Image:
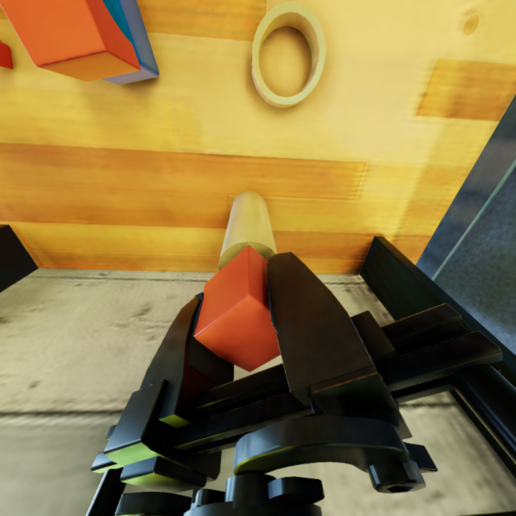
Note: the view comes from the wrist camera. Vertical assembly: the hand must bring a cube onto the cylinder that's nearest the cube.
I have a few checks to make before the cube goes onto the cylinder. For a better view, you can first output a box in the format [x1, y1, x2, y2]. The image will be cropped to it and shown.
[180, 200, 330, 350]
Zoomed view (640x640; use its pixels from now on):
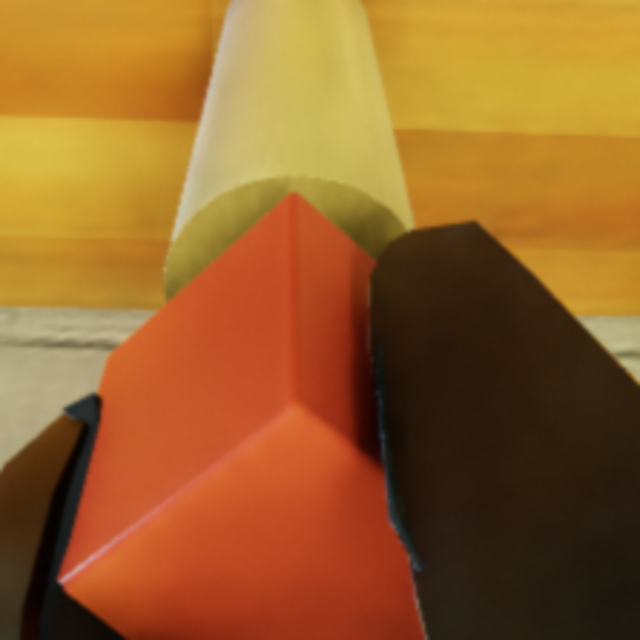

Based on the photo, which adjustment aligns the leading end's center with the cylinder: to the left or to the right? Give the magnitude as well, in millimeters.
0 mm

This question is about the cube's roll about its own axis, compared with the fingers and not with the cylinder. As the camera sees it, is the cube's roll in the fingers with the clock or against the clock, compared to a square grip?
against the clock

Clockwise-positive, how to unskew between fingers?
+12°

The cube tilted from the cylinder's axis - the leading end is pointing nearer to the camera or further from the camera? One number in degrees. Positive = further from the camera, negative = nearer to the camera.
1

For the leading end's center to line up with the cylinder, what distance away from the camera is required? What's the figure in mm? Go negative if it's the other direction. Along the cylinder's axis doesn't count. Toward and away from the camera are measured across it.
-5

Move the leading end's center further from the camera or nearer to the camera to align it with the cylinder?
nearer

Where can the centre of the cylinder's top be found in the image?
(295, 291)

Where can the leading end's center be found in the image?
(296, 353)

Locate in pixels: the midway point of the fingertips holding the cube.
(299, 399)

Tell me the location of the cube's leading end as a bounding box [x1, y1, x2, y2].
[105, 186, 483, 485]

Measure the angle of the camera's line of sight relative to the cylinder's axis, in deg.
35 degrees

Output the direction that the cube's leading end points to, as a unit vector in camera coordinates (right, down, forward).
[-0.03, -0.53, 0.85]

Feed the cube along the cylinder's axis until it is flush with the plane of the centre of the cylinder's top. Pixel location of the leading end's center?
(296, 327)

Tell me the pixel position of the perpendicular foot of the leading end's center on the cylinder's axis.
(295, 316)

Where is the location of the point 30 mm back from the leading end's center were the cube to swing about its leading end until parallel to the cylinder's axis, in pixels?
(295, 596)
